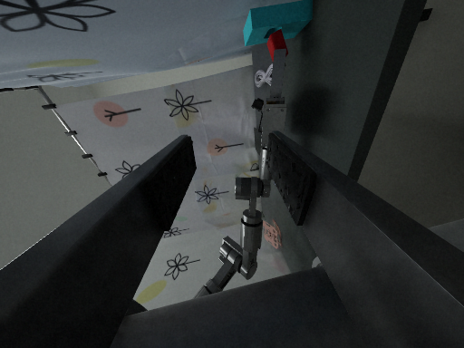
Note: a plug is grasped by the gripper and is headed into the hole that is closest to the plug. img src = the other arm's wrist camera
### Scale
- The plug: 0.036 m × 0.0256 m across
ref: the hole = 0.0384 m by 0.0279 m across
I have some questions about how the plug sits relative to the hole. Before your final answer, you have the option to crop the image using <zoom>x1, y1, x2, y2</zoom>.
<zoom>230, 0, 330, 100</zoom>
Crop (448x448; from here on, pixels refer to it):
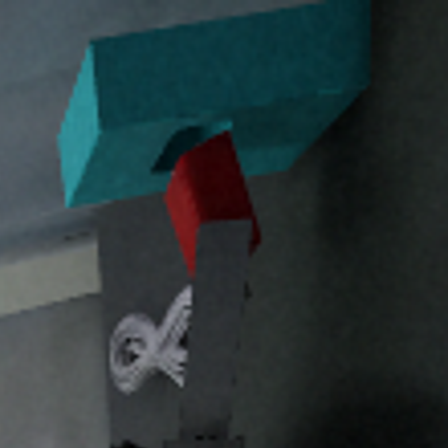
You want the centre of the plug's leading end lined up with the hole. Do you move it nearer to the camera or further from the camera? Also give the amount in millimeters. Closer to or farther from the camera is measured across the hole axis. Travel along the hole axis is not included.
Can't tell exactly from this view: somewhere between 8 mm nearer and 10 mm further. A closer look or another angle would help.
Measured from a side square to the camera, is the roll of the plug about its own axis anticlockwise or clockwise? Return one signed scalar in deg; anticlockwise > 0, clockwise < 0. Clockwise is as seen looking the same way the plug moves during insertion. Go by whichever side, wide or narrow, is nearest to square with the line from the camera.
-21
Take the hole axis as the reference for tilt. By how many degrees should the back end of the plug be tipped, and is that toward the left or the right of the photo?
16°, toward the left.
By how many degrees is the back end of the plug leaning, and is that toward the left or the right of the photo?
16°, toward the right.
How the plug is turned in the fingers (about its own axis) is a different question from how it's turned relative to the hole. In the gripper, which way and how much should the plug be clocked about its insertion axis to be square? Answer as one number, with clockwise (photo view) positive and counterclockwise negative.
-12°
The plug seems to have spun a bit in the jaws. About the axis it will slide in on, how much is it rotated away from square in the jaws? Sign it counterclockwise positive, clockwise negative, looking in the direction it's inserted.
-12°
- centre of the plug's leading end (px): (194,163)
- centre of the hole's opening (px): (189,148)
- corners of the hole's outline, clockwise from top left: (175,129), (236,118), (202,166), (147,175)
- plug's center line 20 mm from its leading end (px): (209,210)
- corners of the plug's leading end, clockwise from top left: (177,155), (231,123), (209,171), (161,199)
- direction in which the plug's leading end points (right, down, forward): [-0.43, -0.86, -0.26]
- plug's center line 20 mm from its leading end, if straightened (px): (197,216)
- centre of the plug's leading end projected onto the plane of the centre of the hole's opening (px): (193,146)
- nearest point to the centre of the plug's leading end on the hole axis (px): (190,165)
